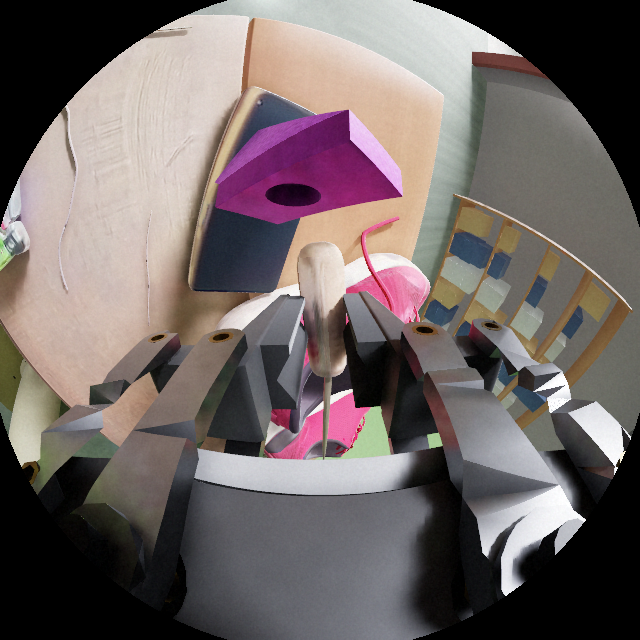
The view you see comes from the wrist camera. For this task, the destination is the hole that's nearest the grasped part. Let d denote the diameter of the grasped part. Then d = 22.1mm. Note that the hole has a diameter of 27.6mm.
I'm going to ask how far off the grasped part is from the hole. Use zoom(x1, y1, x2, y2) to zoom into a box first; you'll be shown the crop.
zoom(200, 70, 480, 350)
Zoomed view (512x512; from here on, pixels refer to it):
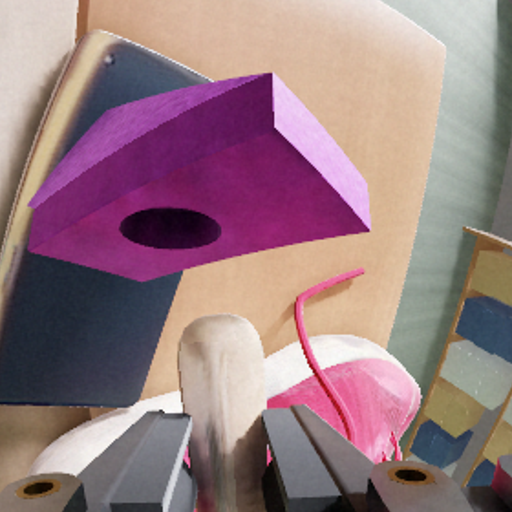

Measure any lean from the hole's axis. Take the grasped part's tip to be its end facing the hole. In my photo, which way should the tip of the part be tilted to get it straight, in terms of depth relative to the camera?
Away from the camera

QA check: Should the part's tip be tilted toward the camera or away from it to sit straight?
The tip should be tilted 15° away from the camera.

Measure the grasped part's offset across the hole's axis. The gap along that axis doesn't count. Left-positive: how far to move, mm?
13 mm

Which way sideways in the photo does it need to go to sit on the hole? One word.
left

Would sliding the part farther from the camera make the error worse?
No

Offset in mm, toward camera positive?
3 mm

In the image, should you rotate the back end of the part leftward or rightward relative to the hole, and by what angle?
Leftward, 8°

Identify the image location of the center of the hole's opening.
(170, 230)

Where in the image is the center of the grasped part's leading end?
(216, 314)

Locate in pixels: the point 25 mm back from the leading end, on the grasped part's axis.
(224, 409)

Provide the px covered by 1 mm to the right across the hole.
3.7

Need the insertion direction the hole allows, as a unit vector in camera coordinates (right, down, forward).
[0.04, -0.99, -0.10]

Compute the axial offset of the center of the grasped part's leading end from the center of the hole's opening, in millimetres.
25 mm

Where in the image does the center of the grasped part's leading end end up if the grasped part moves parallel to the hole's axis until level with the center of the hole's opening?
(220, 227)
